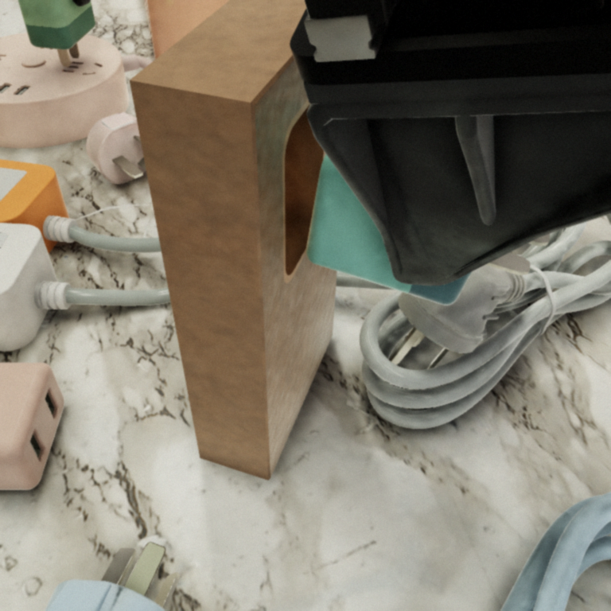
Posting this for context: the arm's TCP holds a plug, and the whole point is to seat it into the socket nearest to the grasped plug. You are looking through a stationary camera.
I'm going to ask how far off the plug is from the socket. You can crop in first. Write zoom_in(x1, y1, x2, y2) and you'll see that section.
zoom_in(241, 0, 611, 370)
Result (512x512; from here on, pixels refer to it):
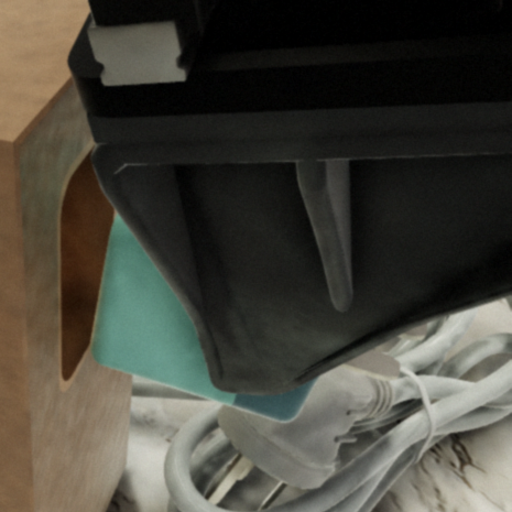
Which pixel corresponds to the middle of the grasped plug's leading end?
(113, 259)
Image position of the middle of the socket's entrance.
(89, 257)
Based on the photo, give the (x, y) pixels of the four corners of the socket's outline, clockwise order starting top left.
(118, 112), (110, 306), (61, 394), (60, 190)
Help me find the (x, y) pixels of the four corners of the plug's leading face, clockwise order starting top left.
(146, 142), (117, 286), (84, 365), (108, 225)
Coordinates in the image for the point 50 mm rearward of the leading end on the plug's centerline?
(353, 334)
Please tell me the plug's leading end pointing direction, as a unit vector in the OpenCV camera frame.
[-0.95, -0.31, 0.08]
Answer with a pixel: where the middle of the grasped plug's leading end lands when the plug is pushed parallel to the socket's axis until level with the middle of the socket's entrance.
(93, 255)
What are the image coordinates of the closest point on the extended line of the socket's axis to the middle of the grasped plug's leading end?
(109, 262)
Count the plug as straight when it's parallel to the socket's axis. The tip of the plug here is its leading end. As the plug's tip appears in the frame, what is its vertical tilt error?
Tip tilted up
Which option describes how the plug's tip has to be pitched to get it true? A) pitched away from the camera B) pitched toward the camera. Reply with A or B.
A
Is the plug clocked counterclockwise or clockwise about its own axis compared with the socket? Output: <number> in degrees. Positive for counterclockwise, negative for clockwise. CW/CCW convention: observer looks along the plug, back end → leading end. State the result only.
+9
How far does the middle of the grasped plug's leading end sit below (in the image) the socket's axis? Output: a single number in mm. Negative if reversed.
-0.6
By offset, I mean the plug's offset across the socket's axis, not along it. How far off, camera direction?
2.7 mm too far from the camera.
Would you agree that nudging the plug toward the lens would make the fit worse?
No
